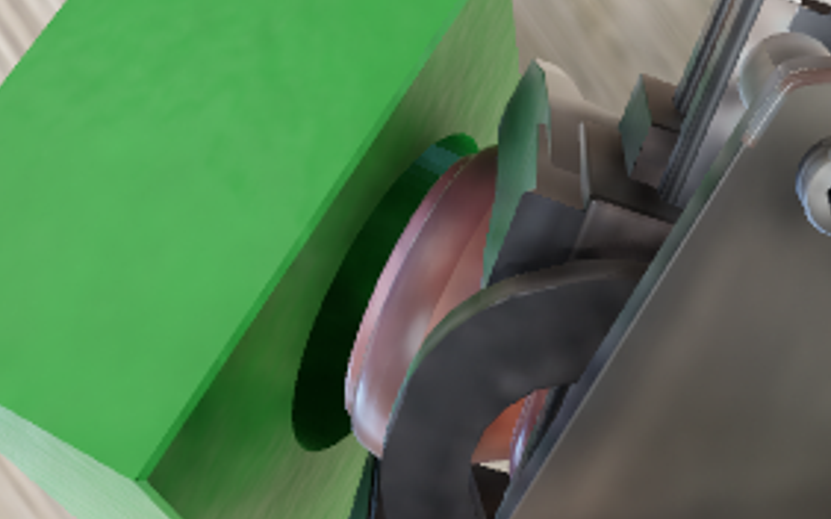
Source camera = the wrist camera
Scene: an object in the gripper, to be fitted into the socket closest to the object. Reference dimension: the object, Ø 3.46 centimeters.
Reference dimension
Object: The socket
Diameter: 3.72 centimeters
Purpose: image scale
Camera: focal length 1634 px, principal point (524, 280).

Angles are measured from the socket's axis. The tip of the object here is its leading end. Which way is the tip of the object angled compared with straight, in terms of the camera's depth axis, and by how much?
Toward the camera, 4°
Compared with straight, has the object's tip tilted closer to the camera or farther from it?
Closer to the camera.
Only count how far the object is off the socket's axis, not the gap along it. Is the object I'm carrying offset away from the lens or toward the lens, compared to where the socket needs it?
It's offset toward the lens.
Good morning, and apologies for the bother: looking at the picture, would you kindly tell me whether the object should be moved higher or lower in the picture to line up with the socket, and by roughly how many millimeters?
Lower, by 1.9 mm
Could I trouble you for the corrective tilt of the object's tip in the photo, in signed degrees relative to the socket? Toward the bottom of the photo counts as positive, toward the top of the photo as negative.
-2°
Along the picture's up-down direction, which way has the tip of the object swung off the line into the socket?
Downward
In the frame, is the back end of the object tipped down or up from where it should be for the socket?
up
